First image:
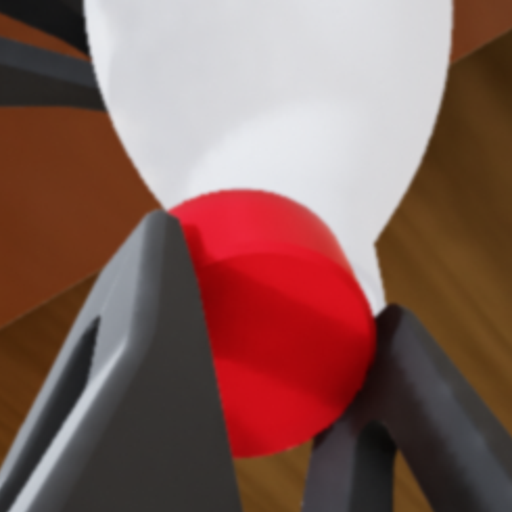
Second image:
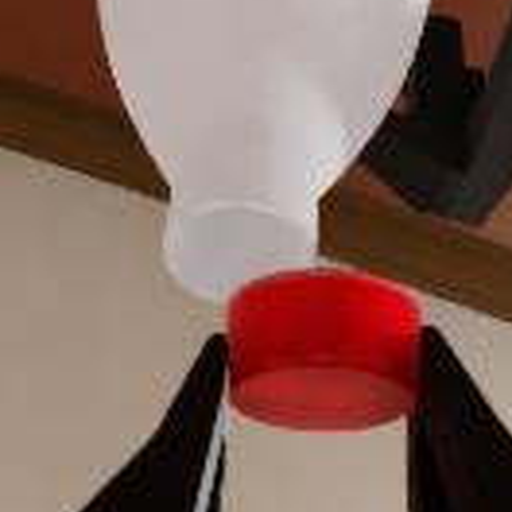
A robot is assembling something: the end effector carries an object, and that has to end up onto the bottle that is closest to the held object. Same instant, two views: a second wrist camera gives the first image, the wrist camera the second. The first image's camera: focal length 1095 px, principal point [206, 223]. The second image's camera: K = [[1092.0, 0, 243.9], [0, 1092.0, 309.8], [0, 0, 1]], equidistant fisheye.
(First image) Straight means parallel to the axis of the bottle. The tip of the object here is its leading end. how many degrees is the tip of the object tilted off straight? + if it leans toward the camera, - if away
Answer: -12°

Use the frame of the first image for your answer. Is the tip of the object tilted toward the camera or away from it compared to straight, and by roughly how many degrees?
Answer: Away from the camera, 12°

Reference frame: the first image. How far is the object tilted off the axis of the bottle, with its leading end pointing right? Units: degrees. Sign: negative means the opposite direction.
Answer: -8

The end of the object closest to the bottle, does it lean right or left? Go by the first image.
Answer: It leans left.

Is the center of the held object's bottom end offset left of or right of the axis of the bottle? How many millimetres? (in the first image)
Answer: left, 9 mm

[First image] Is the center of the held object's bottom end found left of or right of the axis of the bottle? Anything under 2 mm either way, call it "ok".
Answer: left

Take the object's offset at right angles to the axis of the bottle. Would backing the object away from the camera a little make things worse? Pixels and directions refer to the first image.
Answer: No

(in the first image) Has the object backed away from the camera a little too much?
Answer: No
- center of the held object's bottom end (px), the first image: [232, 295]
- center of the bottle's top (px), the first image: [299, 316]
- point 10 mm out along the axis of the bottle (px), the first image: [305, 368]
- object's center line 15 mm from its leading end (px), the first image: [252, 358]
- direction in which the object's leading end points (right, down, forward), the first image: [-0.14, -0.44, 0.89]
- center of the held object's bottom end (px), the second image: [324, 311]
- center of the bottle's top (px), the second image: [239, 256]
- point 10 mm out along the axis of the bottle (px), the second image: [235, 303]
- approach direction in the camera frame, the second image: [0.06, -0.77, 0.64]
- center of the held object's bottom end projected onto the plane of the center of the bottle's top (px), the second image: [324, 278]
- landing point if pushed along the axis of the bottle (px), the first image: [230, 260]

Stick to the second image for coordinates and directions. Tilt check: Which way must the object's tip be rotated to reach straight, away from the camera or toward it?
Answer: The tip must be rotated 15° away from the camera.

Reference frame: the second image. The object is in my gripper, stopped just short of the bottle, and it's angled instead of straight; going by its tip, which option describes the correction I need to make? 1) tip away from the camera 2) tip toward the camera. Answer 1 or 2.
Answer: 1
